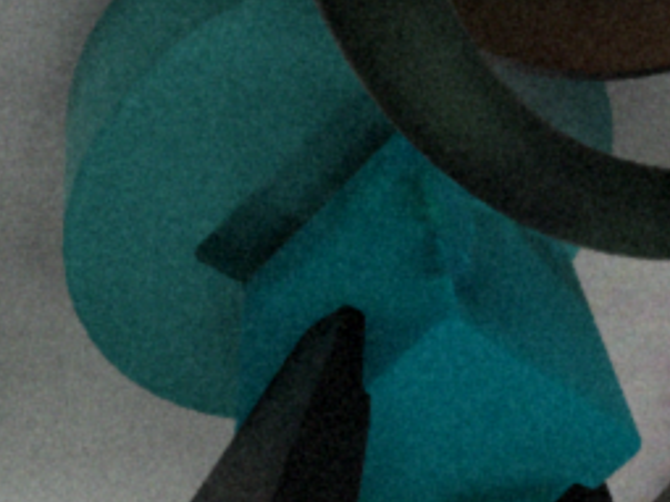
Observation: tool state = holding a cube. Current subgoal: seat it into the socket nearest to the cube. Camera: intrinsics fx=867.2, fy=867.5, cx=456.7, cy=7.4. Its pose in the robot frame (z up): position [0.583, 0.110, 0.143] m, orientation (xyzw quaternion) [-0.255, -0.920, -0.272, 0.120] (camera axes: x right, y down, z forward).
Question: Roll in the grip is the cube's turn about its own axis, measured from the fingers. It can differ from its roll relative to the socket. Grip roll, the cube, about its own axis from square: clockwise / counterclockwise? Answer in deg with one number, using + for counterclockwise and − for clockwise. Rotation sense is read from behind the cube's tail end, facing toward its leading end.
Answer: -9
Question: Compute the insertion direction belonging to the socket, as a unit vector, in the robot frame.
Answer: [0.00, 0.00, -1.00]
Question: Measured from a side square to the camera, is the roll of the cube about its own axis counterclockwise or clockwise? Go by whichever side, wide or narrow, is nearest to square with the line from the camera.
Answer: counterclockwise
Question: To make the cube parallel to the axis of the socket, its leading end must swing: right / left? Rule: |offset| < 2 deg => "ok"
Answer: left
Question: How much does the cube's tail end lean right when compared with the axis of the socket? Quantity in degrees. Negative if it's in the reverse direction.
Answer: -8
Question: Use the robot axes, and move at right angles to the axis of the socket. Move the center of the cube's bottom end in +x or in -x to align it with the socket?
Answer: +x
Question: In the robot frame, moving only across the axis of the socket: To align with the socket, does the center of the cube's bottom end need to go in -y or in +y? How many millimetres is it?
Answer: -y, 3.9 mm
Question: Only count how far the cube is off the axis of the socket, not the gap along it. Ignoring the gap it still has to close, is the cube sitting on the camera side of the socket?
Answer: No
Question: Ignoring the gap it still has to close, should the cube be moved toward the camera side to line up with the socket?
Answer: Yes
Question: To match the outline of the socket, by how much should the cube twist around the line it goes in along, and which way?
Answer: Clockwise, 3°.
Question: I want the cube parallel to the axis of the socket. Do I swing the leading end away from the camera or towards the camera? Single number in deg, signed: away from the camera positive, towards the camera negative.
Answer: -7
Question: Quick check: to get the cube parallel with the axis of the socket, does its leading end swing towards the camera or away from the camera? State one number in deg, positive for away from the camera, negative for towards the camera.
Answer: -7
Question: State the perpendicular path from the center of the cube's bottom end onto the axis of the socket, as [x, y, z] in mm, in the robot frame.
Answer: [2.2, -3.9, 0.0]
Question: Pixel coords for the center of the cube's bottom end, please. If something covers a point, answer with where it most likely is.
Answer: [407, 262]
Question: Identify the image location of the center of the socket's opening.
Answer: [369, 220]
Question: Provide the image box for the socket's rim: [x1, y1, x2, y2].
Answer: [182, 64, 530, 350]
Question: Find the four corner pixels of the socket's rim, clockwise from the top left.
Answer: [182, 251], [383, 64], [530, 193], [358, 350]
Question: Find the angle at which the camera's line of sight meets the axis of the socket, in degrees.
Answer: 43 deg
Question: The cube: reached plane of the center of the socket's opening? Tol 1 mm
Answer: no
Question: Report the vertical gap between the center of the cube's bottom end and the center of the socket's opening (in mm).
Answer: 9.0 mm
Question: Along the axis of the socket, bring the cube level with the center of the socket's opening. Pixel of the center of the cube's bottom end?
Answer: [390, 226]
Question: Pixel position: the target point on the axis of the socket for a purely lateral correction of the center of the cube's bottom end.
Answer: [385, 256]
